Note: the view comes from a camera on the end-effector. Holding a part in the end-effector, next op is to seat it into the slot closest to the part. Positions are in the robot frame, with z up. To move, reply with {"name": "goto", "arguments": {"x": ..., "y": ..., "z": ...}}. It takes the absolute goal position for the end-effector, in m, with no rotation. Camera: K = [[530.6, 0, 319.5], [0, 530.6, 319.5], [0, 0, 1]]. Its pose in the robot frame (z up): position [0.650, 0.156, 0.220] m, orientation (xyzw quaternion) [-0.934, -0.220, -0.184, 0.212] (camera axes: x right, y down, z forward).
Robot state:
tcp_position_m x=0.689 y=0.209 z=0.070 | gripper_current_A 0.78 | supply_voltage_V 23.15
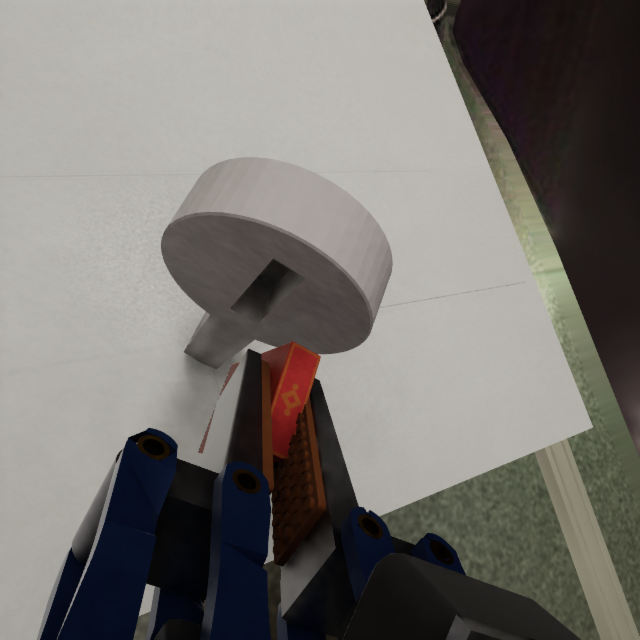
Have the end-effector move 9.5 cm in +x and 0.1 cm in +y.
{"name": "goto", "arguments": {"x": 0.784, "y": 0.210, "z": 0.070}}
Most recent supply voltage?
23.15 V
